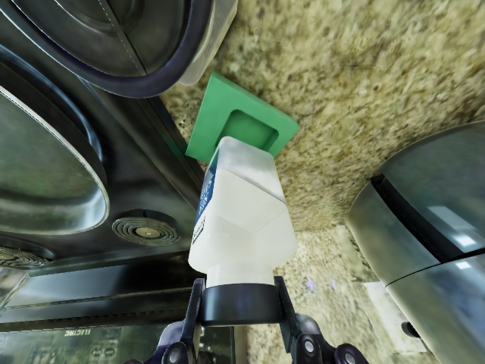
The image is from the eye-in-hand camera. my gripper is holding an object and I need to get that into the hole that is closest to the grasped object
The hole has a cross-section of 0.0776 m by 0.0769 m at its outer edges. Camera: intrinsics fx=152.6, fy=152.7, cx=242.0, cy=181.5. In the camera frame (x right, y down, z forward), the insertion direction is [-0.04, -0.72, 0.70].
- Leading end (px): (238, 164)
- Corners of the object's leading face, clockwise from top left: (223, 132), (274, 154), (248, 186), (205, 173)
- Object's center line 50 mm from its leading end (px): (238, 191)
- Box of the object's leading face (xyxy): [205, 132, 274, 186]
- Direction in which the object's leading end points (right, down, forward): [-0.04, -0.73, 0.69]
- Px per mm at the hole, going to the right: 0.7
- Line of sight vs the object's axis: 40 degrees
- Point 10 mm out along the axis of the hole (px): (245, 146)
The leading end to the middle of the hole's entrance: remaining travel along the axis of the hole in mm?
Unclear from this far: roughly 10 to 34 mm. A closer look would settle it.
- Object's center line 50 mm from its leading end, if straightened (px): (238, 190)
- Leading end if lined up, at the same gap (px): (246, 154)
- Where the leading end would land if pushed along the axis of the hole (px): (237, 152)
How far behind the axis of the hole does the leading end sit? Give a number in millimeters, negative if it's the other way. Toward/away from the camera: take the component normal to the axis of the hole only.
+16
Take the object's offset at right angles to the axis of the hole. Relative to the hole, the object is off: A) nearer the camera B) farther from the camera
B
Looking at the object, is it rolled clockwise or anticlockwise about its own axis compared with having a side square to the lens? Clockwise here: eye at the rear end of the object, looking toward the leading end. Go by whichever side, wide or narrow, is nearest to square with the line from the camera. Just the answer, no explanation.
Clockwise
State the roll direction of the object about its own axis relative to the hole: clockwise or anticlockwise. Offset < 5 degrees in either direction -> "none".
none
